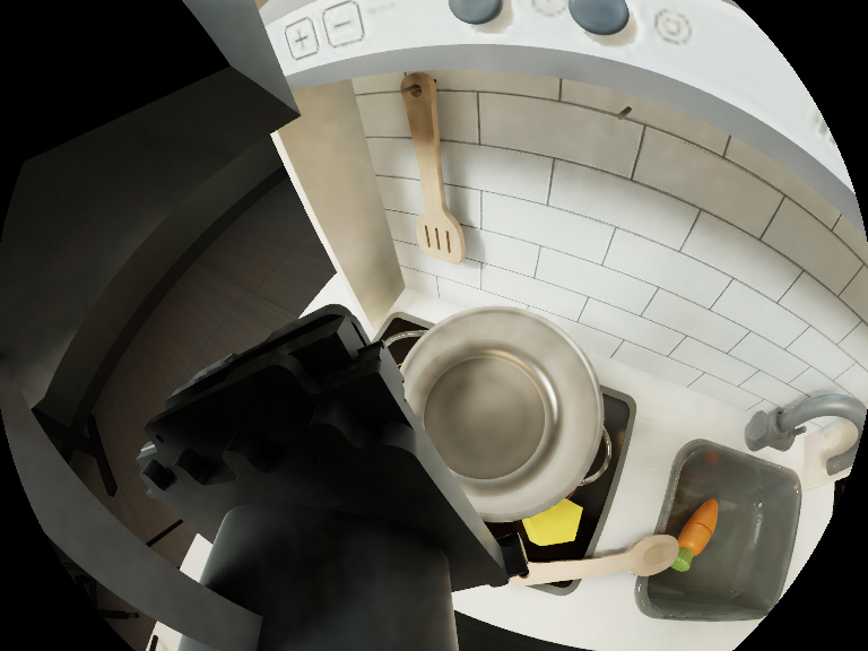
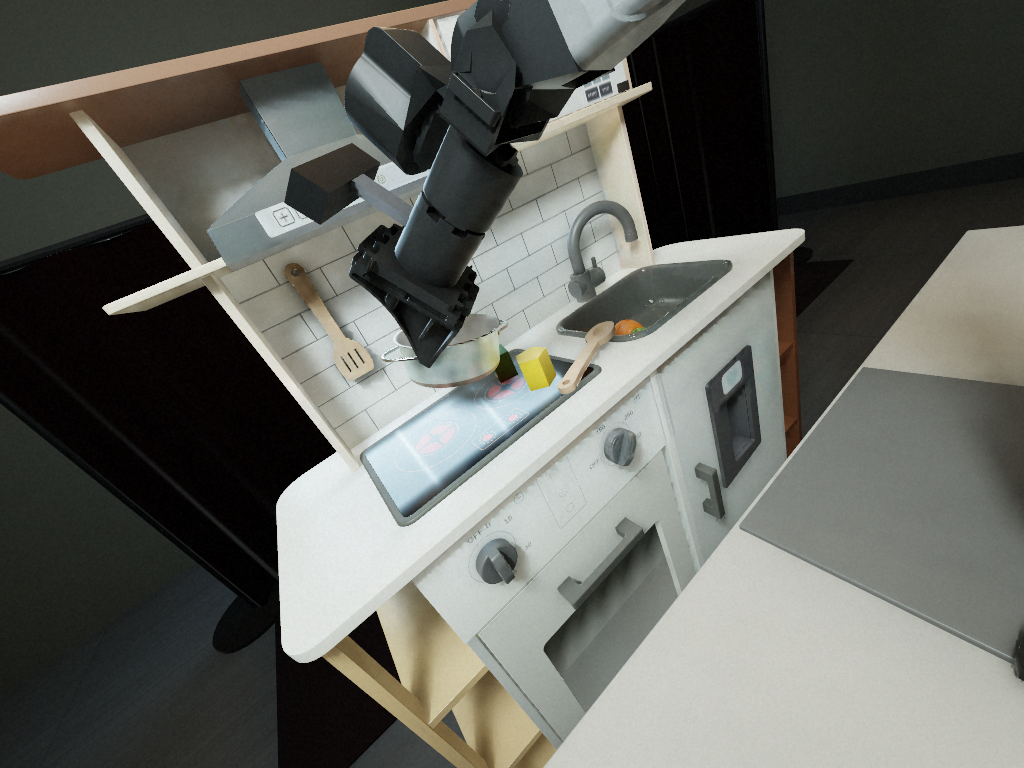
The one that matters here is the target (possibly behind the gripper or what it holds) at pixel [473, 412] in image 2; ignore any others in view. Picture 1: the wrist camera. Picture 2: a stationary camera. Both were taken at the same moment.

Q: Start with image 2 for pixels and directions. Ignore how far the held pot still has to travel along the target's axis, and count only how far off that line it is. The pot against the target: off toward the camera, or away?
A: away

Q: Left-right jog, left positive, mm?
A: 5.1 mm

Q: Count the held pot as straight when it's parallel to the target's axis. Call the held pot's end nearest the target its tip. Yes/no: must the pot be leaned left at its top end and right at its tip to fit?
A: yes

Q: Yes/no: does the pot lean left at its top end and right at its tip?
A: no
